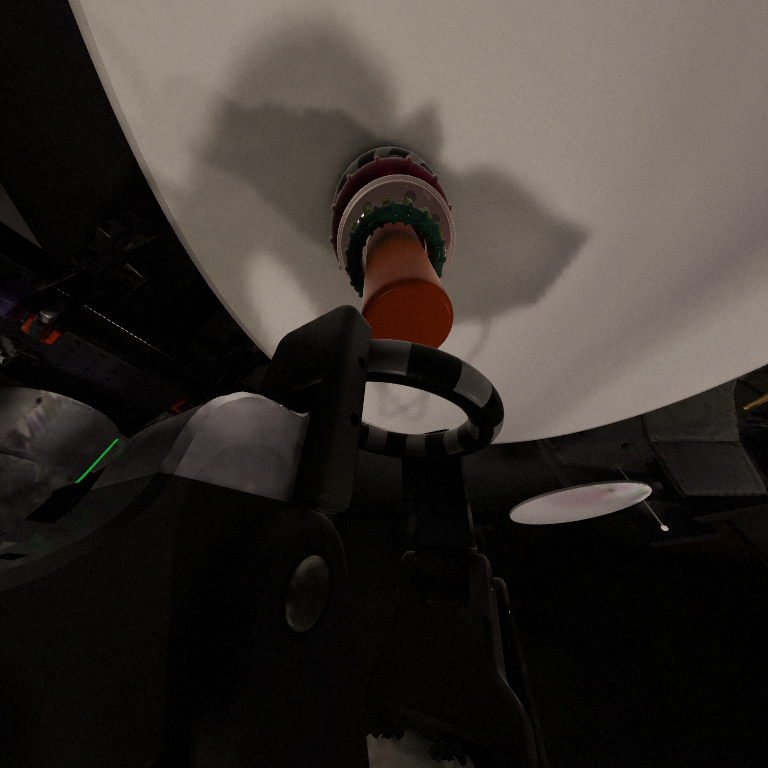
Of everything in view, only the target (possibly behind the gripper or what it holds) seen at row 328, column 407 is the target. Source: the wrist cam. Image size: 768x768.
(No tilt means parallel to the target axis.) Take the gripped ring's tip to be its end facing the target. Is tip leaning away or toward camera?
toward
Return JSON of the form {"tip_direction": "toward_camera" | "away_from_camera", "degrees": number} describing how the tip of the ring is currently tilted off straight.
{"tip_direction": "toward_camera", "degrees": 8}
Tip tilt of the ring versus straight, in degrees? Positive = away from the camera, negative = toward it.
-8°
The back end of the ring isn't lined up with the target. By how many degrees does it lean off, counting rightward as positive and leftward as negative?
-14°
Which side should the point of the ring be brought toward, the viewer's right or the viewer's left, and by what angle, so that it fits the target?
The viewer's left, 14°
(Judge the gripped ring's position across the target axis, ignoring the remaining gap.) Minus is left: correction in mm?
7.7 mm
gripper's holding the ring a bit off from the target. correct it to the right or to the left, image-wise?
to the right
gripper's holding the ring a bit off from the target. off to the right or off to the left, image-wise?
to the left
